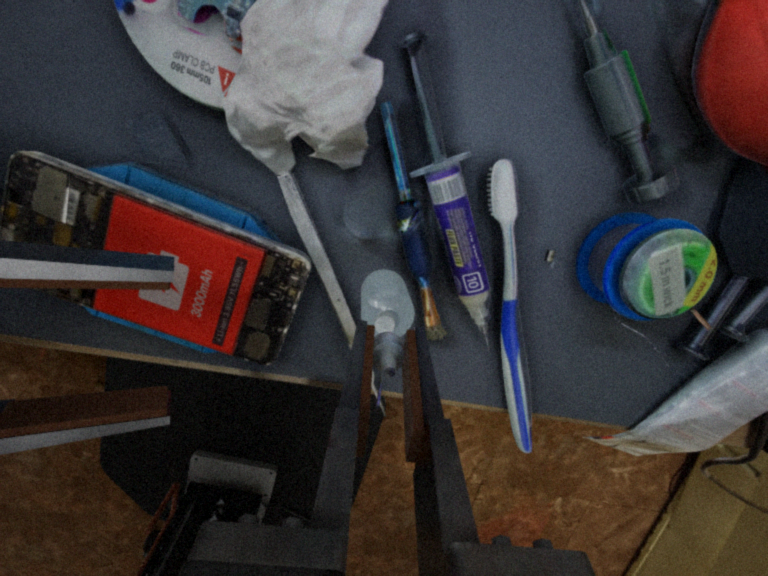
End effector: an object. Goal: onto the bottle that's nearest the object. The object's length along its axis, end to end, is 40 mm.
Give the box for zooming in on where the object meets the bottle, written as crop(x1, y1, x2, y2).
crop(320, 280, 440, 400)
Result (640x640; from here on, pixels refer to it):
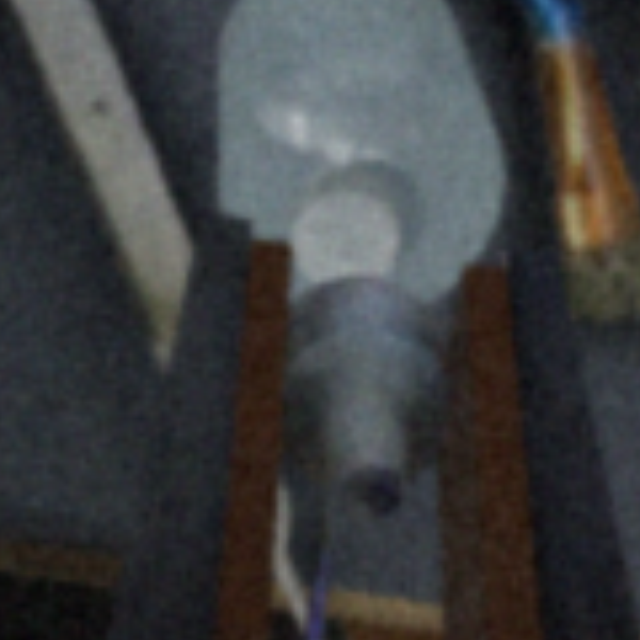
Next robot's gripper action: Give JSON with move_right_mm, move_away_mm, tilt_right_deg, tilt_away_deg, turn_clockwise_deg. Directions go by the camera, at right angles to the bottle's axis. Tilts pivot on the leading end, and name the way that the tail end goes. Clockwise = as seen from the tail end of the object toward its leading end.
{"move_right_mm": 0.0, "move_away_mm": 3.3, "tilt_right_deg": 1, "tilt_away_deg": 1, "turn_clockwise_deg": 0}
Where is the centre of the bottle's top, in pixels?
(344,242)
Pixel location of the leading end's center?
(357,353)
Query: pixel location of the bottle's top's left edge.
(290,248)
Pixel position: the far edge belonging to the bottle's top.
(350,291)
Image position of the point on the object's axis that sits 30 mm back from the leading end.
(377,581)
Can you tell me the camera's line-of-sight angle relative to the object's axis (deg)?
27.1°
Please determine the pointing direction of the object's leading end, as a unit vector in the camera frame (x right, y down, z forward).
[-0.03, -0.31, 0.95]
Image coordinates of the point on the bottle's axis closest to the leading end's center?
(361,392)
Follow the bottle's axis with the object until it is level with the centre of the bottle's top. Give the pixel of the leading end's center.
(341,208)
